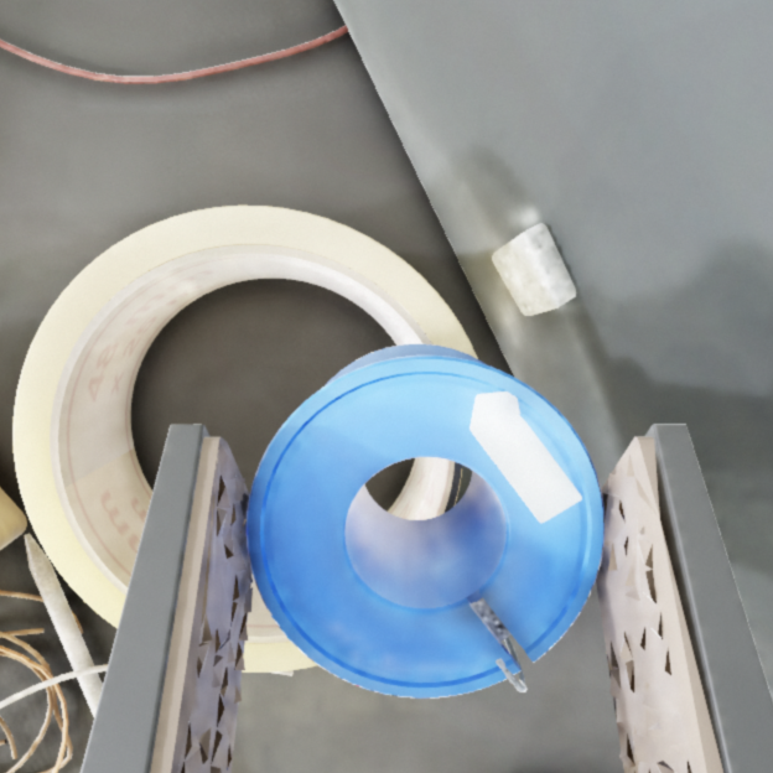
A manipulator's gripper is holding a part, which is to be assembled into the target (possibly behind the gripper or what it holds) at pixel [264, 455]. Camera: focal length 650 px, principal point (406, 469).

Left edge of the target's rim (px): (59, 460)
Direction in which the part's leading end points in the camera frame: [-0.01, -0.22, 0.97]
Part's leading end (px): (417, 467)
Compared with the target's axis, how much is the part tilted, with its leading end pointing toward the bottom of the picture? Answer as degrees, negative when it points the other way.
-1
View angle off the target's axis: 12 deg
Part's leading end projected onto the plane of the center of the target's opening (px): (413, 462)
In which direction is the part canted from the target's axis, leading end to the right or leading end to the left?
Right
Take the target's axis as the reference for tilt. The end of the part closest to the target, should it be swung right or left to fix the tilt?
It should be swung left.
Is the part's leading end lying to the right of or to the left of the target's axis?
Right
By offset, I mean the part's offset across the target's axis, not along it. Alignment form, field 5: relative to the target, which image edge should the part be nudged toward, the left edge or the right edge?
Left edge
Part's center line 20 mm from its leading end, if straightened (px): (433, 489)
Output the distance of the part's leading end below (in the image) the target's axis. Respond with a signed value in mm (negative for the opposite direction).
2.1
